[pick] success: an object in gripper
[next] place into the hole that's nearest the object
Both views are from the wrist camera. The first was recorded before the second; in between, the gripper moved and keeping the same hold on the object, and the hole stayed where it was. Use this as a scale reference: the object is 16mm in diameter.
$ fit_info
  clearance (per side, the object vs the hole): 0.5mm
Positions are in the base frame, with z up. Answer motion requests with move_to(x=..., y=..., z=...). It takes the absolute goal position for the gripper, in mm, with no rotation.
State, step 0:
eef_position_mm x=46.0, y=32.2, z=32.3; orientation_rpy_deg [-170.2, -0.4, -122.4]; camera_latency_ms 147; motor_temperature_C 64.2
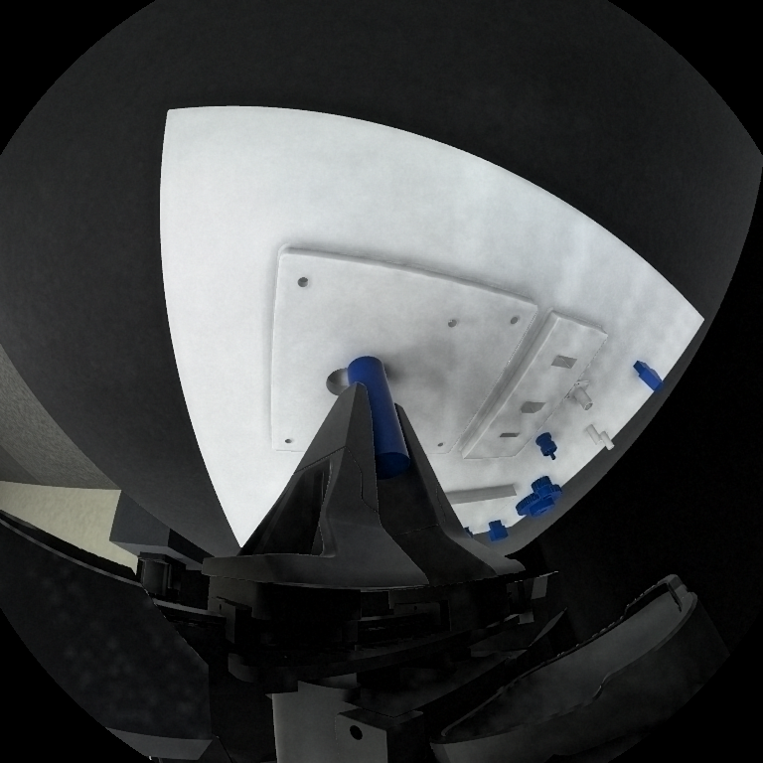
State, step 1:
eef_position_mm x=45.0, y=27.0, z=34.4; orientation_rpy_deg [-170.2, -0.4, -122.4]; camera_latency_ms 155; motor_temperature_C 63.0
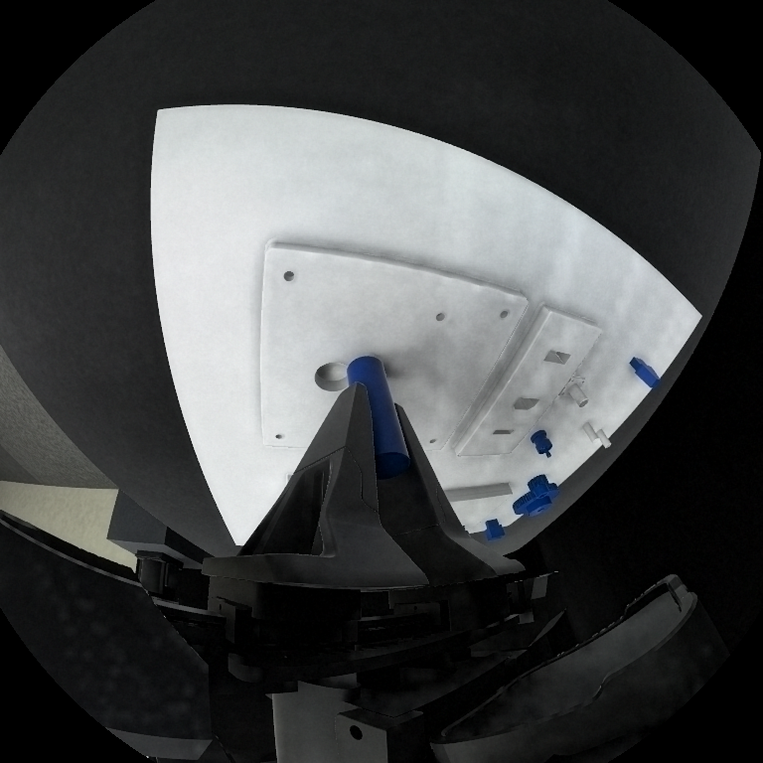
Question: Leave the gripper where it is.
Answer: move_to(x=45.0, y=27.0, z=34.4)
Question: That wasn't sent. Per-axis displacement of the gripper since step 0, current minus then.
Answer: x=-1.0, y=-5.2, z=2.1
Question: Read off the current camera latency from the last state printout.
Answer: 155 ms
